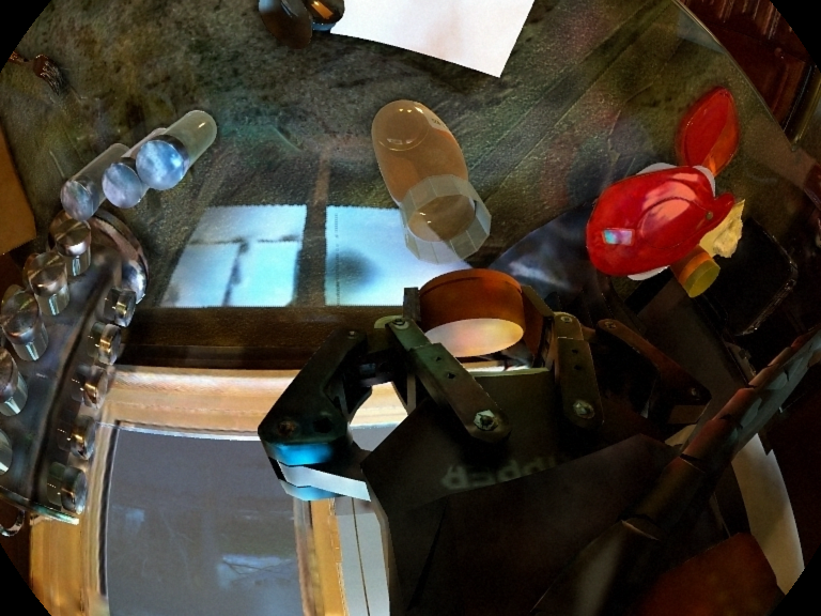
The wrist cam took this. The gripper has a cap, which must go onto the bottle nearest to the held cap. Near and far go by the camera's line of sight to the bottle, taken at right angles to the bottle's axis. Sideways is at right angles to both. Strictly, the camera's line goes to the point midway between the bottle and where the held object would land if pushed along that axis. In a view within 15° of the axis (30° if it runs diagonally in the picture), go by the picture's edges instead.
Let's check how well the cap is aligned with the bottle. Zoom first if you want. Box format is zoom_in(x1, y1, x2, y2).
zoom_in(360, 160, 580, 380)
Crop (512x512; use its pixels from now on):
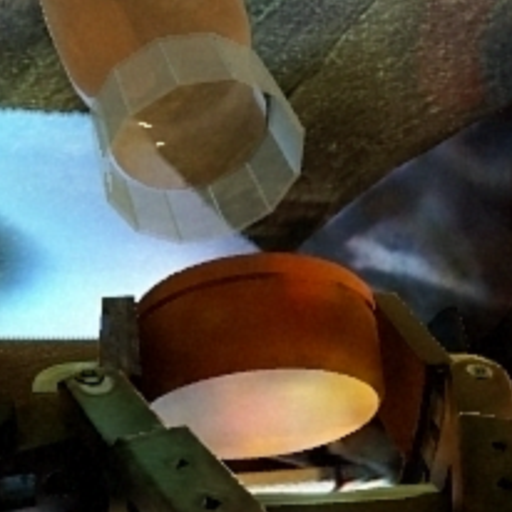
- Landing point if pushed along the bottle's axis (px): (216, 229)
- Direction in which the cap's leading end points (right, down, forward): [-0.01, -0.88, 0.47]
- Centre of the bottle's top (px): (206, 165)

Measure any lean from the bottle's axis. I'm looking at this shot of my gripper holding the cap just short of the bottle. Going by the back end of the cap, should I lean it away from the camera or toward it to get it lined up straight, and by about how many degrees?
Toward the camera, 8.4°

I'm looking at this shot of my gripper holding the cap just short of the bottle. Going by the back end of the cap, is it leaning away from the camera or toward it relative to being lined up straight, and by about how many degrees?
Away from the camera, 8.4°
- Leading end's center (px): (251, 318)
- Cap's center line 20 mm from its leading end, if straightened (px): (278, 391)

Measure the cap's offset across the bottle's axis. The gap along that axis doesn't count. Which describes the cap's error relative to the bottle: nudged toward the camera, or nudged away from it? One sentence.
It's nudged away from the camera.

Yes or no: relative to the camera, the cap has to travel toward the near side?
Yes
